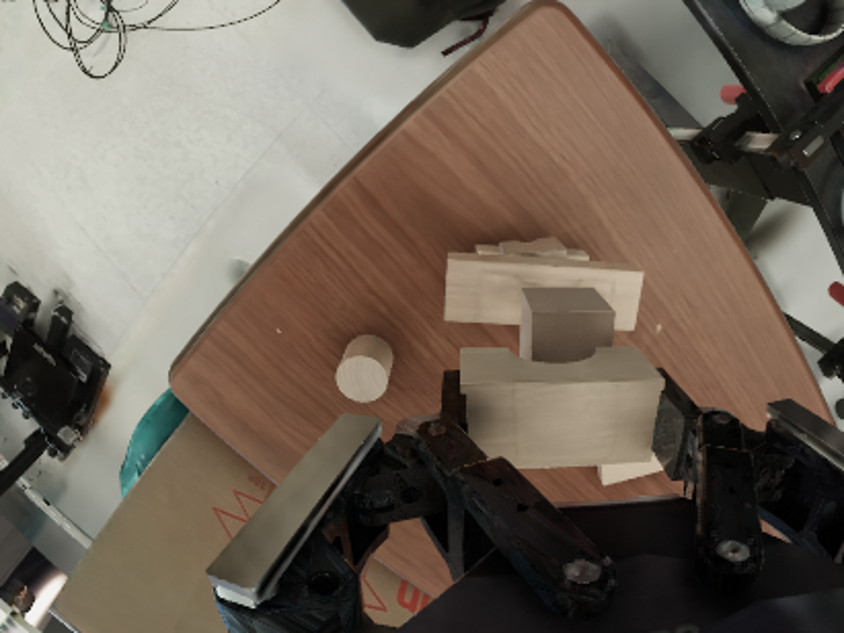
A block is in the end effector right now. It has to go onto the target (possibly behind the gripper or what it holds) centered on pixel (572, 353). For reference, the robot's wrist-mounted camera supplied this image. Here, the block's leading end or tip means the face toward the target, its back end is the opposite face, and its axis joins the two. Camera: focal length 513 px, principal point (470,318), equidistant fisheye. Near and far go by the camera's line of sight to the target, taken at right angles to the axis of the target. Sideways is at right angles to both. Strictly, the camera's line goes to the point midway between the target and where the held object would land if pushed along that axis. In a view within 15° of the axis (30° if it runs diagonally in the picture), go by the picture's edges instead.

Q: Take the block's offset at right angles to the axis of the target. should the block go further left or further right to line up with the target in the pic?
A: further right
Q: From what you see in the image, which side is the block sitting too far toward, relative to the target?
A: The left
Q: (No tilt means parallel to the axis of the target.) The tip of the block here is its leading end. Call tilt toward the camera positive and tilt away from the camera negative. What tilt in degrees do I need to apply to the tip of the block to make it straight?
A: +3°
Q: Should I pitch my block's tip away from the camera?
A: No.
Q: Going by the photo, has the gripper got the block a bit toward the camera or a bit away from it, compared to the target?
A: A bit away from the camera, 7 mm.
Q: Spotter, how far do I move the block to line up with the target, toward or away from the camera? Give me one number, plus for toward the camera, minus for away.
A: +7 mm
